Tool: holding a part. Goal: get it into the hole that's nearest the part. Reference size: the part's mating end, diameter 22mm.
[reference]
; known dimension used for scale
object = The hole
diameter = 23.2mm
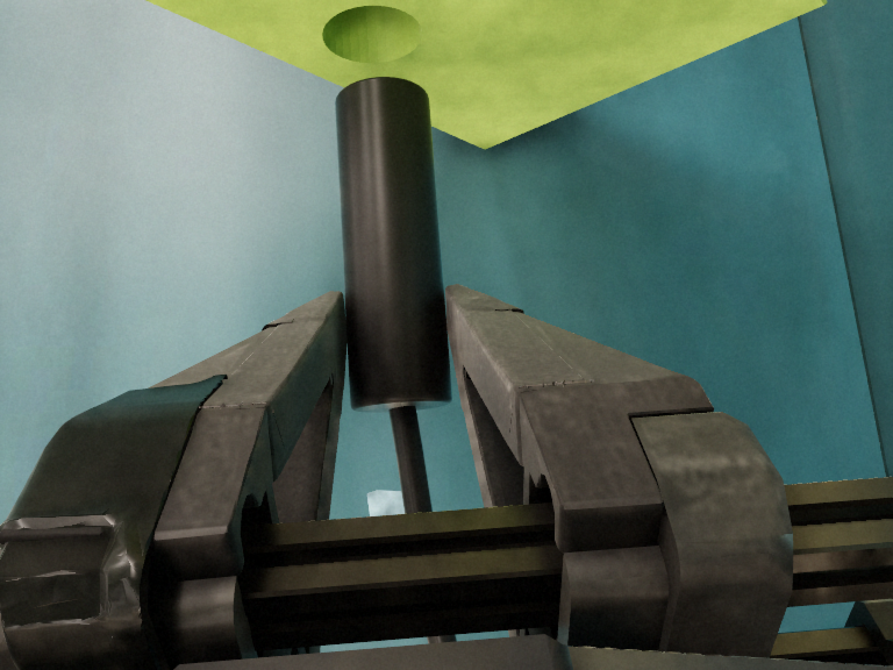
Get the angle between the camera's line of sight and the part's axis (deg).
61.6°

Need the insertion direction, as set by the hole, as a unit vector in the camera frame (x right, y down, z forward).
[-0.08, -0.98, 0.18]

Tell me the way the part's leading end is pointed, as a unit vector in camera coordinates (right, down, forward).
[-0.08, -0.98, 0.19]

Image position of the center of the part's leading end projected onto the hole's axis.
(376, 93)

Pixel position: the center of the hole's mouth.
(372, 36)

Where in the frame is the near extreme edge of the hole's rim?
(370, 5)

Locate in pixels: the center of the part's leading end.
(382, 99)

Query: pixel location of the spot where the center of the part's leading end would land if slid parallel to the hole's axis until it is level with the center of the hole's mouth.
(378, 43)

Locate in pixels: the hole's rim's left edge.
(322, 38)

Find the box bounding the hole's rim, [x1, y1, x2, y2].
[322, 5, 422, 63]

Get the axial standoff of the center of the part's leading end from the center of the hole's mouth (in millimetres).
14 mm

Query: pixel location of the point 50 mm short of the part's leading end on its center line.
(396, 307)

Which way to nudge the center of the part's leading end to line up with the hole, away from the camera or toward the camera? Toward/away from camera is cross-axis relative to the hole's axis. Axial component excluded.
toward
